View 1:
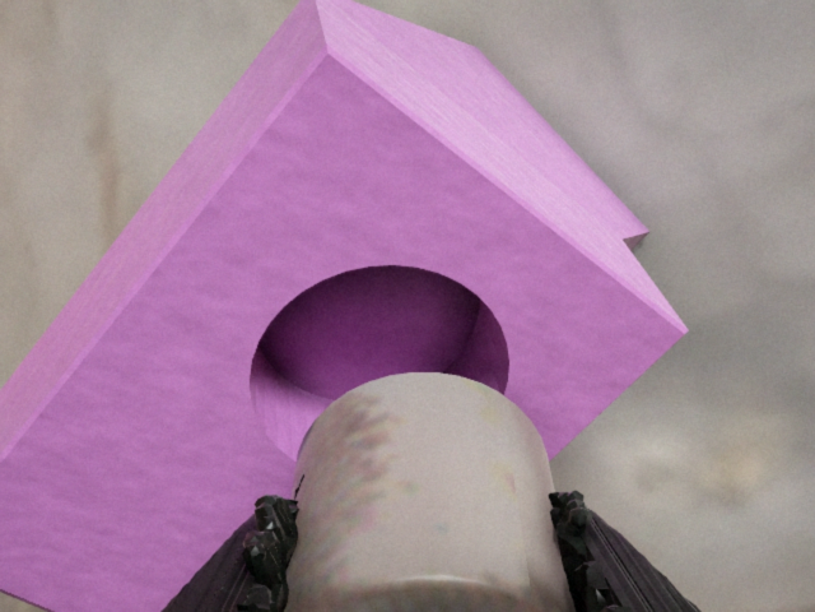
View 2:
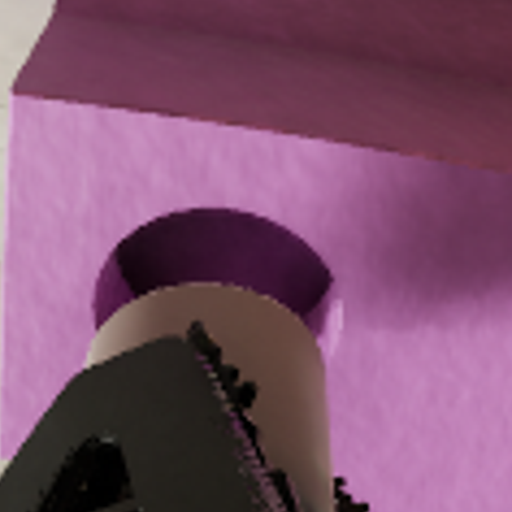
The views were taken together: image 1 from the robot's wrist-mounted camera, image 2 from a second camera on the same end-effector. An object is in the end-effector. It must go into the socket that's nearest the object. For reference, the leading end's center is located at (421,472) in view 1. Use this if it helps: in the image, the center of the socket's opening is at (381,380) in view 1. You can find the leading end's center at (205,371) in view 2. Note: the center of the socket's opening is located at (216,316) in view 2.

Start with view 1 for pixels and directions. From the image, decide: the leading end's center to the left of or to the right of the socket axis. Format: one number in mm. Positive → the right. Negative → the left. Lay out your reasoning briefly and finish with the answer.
Leading end at (421,472), socket at (381,380)
Gap along the axis ≈ 15.8 mm
Pushed straight in, it lands at (402,390)
Its miss has a component of 18.1 px to the right
Scale that way ≈ 8.11 px/mm
Offset = 18.1 / 8.11 = 2.2 mm
So: 2.2

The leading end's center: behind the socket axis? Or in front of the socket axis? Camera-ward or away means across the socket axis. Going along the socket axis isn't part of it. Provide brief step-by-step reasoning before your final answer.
View 1: leading end at (421,472), socket at (381,380)
View 2: leading end at (205,371), socket at (216,316)
Let g be the gap along the axis, d the offset away from view 1's camera, and s the offset to the right in view 1
s ≈ 2.2 mm
In view 1 it looks 10.8 mm out along the axis: 0.58 g + 0.81 d - 0.01 s = 10.8
In view 2 it looks 6.5 mm out along the axis: 0.57 g - 0.62 d - 0.54 s = 6.5
Solving: g = 15.8 mm, d = 2.1 mm
So: behind

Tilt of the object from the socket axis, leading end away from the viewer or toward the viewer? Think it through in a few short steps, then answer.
If it were straight, the object would be seen about 41° from end-on
It's seen about 40° from end-on
Its back end leans 41 - 40 = 1° toward the viewer, so its leading end points away from the viewer
So: away

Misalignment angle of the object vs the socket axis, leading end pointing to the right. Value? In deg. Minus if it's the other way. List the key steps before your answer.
Leading end at (421,472)
10 mm back along its center line: (423,537)
If it were straight, that would be at (436,537)
The difference has a component of 12.9 px to the left
At about 9.86 px/mm, that's 12.9 / 9.86 = 1.3 mm
Its back end leans asin(1.3 / 10) = 7° that way, so its leading end points to the right
So: 7
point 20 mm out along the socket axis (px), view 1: (404,488)
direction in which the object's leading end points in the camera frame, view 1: [-0.01, -0.50, 0.87]
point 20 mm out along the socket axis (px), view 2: (202,415)
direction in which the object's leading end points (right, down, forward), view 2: [0.04, -0.71, 0.70]
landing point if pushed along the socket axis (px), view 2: (216,296)

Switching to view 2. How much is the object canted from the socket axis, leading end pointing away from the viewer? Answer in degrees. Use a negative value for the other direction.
-6

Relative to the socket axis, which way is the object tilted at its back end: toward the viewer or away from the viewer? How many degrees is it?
6 degrees away
